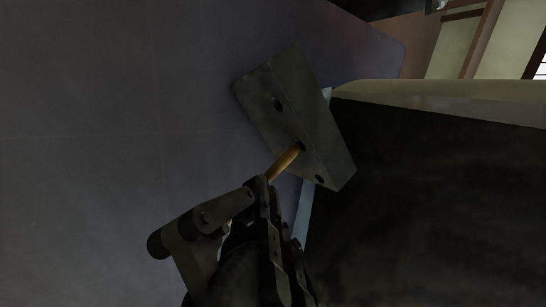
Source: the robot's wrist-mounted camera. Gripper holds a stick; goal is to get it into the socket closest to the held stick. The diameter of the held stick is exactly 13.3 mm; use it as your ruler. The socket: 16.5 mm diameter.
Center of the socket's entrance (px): (300, 145)
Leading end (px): (297, 145)
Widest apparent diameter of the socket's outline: 15 px
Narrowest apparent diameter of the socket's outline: 6 px
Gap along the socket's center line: 2 mm
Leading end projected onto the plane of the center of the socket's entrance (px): (299, 144)
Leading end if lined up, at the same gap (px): (299, 146)
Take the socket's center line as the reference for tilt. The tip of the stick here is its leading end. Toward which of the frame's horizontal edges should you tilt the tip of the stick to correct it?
Toward the bottom edge
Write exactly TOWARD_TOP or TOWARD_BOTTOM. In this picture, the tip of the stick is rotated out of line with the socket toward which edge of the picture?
TOWARD_TOP
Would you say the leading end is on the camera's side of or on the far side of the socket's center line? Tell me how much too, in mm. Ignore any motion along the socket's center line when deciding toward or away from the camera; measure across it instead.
Unclear from this view: probably between 3 mm to the camera's side and 9 mm to the far side. I'd look again from closer, or from another side.
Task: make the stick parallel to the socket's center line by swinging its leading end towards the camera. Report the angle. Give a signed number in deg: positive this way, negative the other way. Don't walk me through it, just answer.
+2
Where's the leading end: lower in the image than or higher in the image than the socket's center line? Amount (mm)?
2 mm higher
